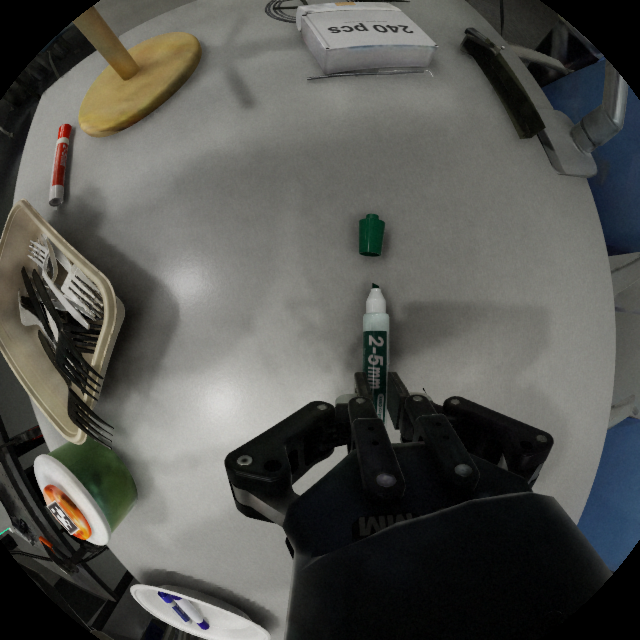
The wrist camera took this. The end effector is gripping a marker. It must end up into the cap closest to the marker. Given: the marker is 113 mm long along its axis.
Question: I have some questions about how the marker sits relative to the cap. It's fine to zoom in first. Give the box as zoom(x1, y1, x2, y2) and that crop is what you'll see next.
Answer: zoom(320, 220, 430, 330)
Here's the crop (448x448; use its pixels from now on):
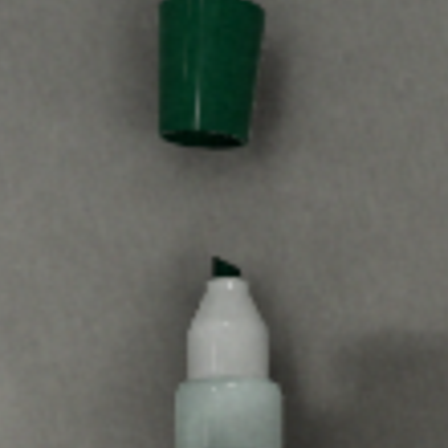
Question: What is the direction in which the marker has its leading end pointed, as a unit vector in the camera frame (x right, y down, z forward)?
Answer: [0.03, -0.99, 0.14]
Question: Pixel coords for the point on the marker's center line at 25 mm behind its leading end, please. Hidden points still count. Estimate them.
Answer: (222,404)
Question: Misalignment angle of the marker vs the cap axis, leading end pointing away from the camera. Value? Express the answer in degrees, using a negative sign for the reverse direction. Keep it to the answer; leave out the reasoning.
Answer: 10
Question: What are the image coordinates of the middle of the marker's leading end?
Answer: (221,256)
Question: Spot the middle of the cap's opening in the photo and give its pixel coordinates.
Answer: (203,140)
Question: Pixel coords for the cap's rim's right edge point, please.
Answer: (243,143)
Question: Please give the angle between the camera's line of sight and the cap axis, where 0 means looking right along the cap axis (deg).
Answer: 78 degrees
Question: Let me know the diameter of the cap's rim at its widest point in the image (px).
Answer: 80 px
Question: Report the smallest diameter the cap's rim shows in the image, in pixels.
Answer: 16 px
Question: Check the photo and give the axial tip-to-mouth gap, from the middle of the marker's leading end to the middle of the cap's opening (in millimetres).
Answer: 19.0 mm
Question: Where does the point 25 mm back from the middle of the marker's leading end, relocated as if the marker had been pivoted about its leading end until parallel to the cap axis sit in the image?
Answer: (206,405)
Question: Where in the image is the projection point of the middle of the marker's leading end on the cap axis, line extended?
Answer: (193,252)
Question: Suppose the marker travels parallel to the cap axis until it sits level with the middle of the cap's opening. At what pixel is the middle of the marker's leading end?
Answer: (229,144)
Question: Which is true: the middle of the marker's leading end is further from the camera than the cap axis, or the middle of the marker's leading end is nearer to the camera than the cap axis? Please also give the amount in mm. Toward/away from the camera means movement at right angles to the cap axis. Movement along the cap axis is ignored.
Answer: Can't tell exactly from this view: probably between 10.0 mm nearer and 4.0 mm further. I'd look again from closer, or from another side.
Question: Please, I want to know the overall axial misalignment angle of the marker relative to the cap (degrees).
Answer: 12 degrees
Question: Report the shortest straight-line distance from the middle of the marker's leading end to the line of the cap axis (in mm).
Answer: 5.0 mm
